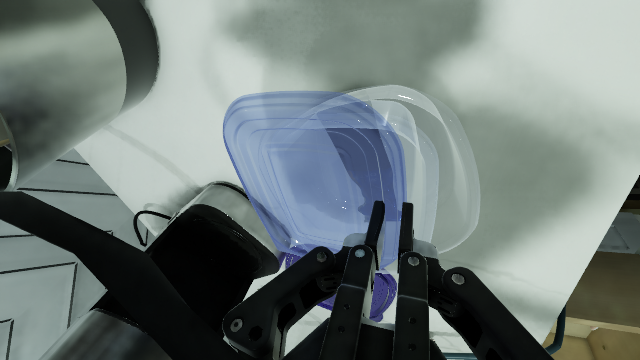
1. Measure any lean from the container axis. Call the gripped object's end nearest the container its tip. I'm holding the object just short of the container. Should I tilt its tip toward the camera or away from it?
Away from the camera.

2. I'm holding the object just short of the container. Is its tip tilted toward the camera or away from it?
Toward the camera.

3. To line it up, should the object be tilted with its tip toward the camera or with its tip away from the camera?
Tilt it 4.5° with its tip away from the camera.

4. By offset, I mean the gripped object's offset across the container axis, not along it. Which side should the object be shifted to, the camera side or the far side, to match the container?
The far side, 9.0 mm.

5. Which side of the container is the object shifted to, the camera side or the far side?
The camera side, 9.0 mm.

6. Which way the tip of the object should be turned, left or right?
It should be turned to the left.

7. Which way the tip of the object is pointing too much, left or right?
It points too much to the right.

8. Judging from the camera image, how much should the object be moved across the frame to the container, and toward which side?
26.3 mm toward the right

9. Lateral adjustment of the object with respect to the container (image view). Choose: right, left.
Right

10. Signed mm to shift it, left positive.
-26.3 mm
